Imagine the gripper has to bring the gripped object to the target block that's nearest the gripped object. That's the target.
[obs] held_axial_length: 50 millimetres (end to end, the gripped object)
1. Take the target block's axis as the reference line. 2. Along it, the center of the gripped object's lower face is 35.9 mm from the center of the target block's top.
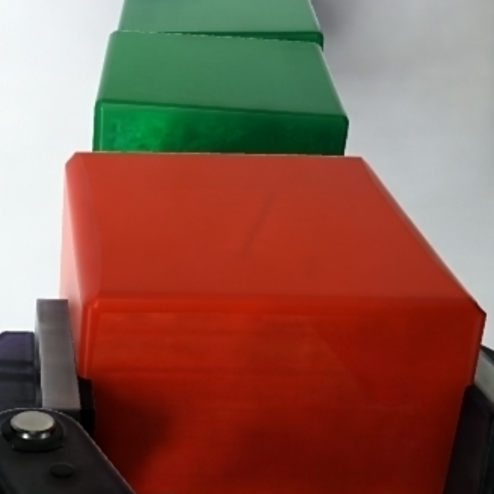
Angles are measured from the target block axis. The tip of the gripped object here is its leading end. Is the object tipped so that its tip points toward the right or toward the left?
Its tip points toward the left.
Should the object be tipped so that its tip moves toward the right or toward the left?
Its tip should move toward the right.
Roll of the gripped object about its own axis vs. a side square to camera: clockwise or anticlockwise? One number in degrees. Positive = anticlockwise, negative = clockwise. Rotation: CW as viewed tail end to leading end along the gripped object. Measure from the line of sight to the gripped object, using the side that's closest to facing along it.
-22
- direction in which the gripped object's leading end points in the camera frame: [-0.01, -0.39, 0.92]
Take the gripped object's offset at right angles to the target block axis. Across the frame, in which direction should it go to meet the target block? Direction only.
right
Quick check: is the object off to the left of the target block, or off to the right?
It's off to the left.
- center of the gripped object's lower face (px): (204, 285)
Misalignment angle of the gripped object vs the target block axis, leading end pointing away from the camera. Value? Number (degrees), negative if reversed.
1
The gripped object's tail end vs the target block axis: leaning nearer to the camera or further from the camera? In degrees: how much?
nearer, 1°
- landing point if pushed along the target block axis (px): (201, 197)
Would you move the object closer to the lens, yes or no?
No
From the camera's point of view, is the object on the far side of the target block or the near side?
The near side
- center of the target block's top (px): (210, 223)
